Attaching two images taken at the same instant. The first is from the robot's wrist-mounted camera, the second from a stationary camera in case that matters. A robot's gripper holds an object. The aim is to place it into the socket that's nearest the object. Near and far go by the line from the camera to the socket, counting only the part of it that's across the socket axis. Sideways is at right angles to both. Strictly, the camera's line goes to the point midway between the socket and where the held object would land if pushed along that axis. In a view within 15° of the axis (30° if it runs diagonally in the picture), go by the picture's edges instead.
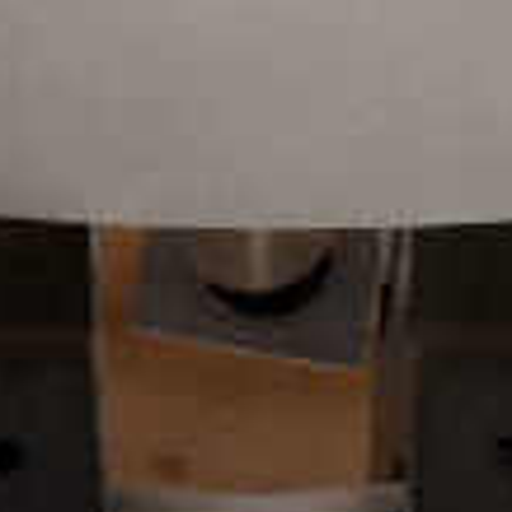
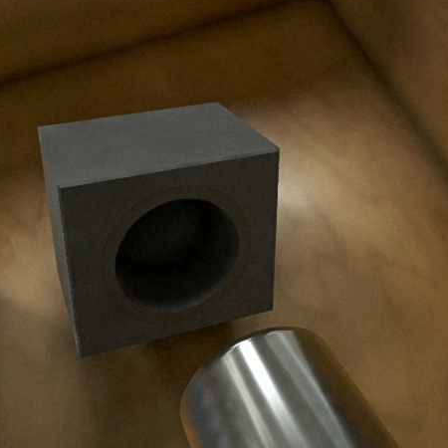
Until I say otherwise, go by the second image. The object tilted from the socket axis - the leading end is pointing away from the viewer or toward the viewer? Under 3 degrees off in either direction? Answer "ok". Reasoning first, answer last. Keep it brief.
Leading end at (252,378)
10 mm back along its center line: (282,435)
If it were straight, that would be at (282,427)
The difference has a component of 7.4 px away from the viewer
At about 4.39 px/mm, that's 7.4 / 4.39 = 1.7 mm
Its tail end leans asin(1.7 / 10) = 10° that way, so its leading end points toward the viewer
Answer: toward
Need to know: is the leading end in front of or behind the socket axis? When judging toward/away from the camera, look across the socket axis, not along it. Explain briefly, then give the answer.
Leading end at (252,378), socket at (179,257)
Gap along the axis ≈ 31.7 mm
Pushed straight in, it lands at (186,272)
Its miss has a component of 16.0 px away from the viewer
Scale that way ≈ 3.87 px/mm
Offset = 16.0 / 3.87 = 4.1 mm
Answer: behind
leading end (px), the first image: (253,221)
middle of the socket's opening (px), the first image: (262,252)
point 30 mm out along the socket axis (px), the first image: (258,245)
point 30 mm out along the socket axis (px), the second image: (239,355)
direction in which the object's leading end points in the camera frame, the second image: [-0.33, -0.52, 0.79]
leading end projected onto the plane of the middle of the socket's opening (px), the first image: (259,232)
